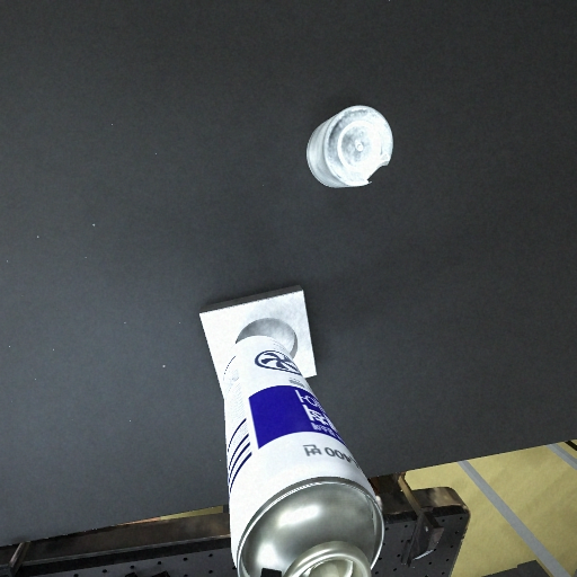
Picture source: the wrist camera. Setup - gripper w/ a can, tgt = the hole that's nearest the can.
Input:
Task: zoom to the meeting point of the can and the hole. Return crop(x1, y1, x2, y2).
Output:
crop(80, 217, 440, 577)
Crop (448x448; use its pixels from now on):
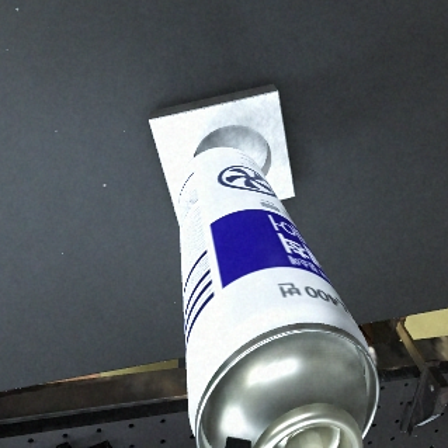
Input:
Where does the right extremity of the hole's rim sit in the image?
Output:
x=271, y=152
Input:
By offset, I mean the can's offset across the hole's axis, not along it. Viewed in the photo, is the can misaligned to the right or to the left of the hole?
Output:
Left
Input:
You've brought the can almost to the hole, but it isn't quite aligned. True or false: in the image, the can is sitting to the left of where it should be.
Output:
True
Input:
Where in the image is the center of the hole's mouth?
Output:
x=232, y=161
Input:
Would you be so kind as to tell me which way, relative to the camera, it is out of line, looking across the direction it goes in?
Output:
Toward the camera
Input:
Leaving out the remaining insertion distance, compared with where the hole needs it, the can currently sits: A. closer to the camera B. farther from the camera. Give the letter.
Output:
A
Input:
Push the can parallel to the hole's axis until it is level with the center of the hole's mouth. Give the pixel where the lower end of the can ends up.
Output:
x=216, y=161
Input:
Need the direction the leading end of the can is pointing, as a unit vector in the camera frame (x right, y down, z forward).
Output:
[-0.23, -0.17, 0.96]
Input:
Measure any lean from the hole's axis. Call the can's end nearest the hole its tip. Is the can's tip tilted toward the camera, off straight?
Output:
No.
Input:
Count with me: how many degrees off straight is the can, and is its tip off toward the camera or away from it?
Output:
7.2 degrees, away from the camera.
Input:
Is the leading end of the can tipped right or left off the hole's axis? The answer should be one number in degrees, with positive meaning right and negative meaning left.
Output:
-3.4
